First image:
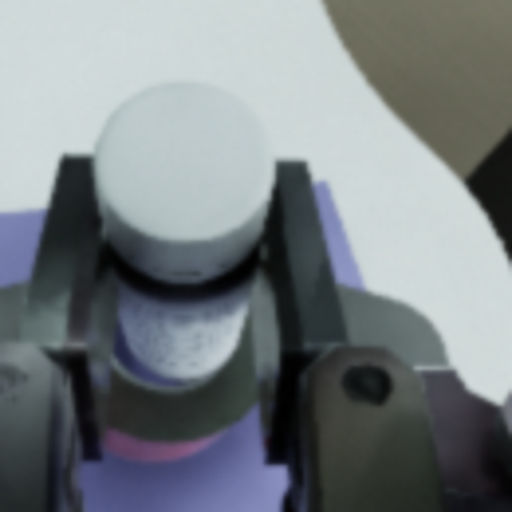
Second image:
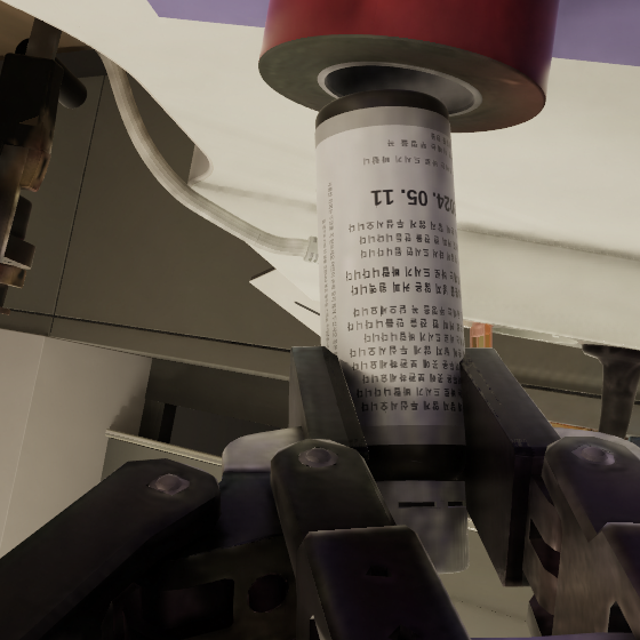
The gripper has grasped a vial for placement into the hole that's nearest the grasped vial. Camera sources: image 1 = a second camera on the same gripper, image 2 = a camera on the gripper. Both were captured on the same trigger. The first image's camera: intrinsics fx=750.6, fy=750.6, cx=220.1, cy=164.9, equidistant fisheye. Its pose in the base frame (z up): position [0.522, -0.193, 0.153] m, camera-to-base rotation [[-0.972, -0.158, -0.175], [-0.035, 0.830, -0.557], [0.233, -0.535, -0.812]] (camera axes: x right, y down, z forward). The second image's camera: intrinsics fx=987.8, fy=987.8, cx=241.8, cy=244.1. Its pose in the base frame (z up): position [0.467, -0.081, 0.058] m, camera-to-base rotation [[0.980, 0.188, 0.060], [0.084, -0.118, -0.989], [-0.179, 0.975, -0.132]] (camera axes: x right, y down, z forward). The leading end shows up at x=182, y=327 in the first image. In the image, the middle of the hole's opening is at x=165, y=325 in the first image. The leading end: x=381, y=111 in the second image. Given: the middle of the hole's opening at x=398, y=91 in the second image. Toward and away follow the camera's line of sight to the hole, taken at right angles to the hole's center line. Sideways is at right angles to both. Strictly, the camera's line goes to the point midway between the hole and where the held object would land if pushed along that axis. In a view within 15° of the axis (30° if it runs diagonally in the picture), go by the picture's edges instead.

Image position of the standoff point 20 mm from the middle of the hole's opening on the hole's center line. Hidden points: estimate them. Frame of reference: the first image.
x=183, y=289
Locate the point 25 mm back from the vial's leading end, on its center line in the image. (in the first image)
x=182, y=292
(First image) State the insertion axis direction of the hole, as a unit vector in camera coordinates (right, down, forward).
[-0.23, 0.54, 0.81]
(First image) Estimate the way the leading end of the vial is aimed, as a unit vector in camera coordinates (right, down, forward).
[-0.05, 0.45, 0.89]
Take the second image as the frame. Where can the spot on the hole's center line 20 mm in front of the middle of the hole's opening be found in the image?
x=380, y=198
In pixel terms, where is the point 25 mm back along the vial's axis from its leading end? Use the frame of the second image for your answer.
x=387, y=247
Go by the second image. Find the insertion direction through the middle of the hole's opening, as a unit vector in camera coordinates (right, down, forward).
[0.18, -0.98, 0.13]
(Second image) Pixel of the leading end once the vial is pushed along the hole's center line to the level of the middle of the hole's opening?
x=385, y=86
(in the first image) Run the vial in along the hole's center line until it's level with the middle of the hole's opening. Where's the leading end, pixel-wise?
x=178, y=334
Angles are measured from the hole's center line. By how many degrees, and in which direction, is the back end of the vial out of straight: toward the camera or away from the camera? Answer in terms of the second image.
5°, toward the camera
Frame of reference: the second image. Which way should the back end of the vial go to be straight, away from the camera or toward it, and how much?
Away from the camera, 5 degrees.
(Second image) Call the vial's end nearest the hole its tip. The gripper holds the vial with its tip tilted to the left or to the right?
The tip is tilted to the left.
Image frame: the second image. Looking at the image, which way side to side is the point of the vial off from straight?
Left
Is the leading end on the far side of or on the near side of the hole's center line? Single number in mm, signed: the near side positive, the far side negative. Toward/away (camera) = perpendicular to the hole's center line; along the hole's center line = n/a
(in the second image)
2
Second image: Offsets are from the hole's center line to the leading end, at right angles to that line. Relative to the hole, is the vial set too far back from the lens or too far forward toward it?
Too far forward toward the lens, 2 mm.
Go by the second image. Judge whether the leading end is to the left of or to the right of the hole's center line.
left
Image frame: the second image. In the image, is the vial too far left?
Yes
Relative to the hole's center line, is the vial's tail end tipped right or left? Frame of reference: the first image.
left
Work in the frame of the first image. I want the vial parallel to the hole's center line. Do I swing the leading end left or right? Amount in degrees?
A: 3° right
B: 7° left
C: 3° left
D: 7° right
B
